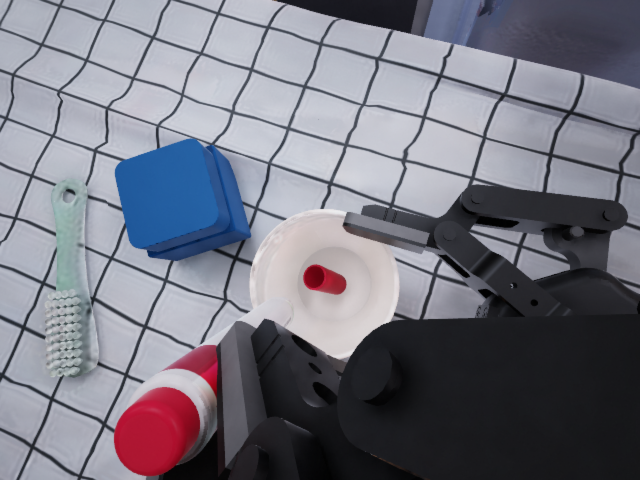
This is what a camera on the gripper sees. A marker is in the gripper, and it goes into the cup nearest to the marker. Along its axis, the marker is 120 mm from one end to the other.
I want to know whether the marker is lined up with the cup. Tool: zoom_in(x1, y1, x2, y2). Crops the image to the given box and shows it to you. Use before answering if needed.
zoom_in(160, 100, 540, 480)
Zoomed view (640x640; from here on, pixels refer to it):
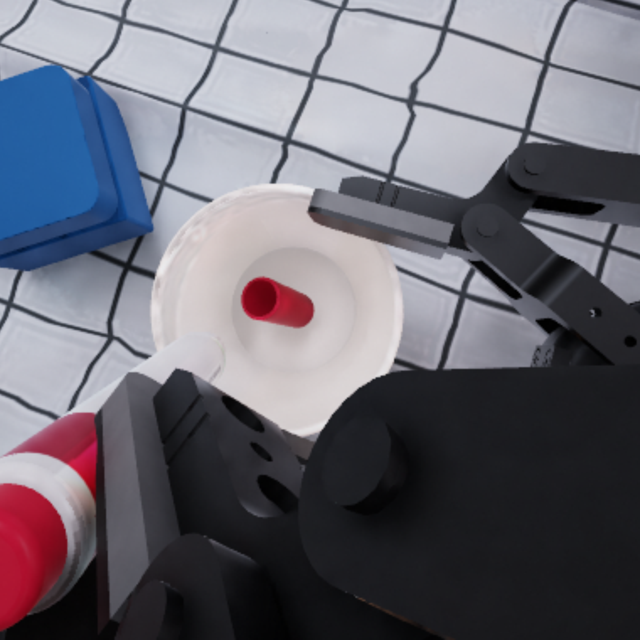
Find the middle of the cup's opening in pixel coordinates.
(273, 307)
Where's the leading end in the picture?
(206, 351)
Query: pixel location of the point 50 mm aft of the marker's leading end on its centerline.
(165, 391)
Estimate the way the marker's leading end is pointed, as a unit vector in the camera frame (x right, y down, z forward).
[0.06, 0.03, 1.00]
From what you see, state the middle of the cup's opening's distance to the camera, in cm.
17.8 cm
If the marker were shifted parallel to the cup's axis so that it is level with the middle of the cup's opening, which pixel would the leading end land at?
(209, 350)
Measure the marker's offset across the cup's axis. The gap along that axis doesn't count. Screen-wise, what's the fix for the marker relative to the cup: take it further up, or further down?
Take it further up on the screen.
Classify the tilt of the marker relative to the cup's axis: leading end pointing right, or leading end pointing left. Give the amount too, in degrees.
left, 2.0°
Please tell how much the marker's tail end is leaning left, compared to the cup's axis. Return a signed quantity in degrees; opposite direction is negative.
-2.0
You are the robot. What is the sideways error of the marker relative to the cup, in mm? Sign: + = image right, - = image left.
-19 mm
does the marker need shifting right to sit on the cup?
yes
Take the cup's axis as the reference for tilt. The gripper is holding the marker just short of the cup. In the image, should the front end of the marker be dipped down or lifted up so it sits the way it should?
down
